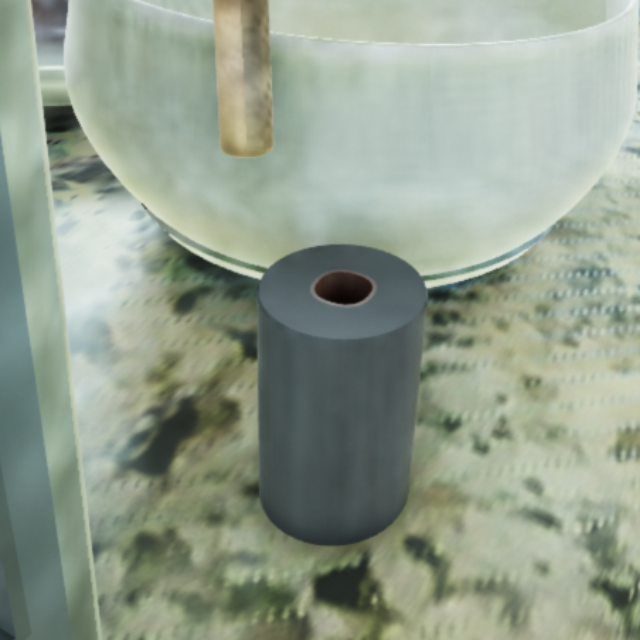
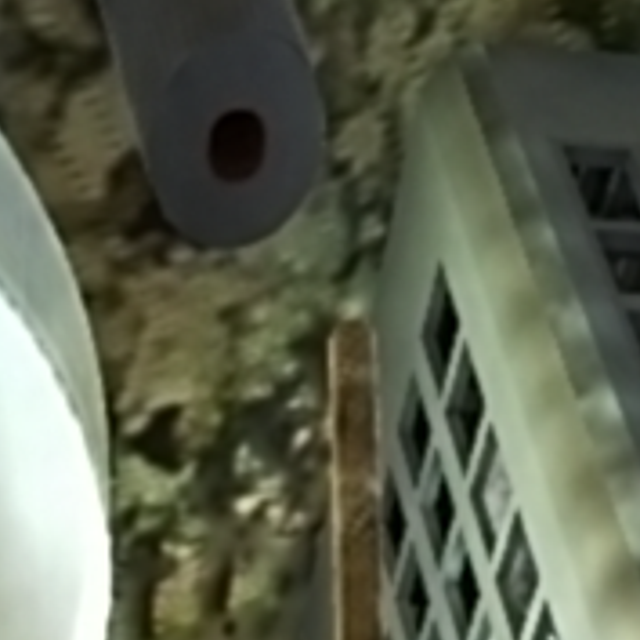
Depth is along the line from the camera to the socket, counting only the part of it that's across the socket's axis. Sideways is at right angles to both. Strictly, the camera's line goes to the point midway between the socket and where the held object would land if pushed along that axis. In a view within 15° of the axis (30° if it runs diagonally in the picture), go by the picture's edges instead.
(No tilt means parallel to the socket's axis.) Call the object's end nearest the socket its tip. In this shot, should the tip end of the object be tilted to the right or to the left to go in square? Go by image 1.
It should be tilted to the left.

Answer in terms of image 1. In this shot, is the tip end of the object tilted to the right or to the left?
It's tilted to the right.

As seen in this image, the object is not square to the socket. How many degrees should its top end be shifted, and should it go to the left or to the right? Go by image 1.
2 degrees, to the right

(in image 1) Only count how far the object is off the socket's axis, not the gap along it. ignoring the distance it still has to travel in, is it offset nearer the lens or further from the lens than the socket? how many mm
nearer the lens, 5 mm

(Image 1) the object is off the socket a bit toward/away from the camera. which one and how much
toward, 5 mm

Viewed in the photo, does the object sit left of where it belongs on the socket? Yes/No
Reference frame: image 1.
Yes

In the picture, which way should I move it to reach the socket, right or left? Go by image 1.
right

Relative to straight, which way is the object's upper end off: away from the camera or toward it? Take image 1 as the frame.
Its upper end is off away from the camera.

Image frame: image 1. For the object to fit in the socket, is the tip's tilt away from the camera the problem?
No

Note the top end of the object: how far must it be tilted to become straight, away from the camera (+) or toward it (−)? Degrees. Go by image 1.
-13°
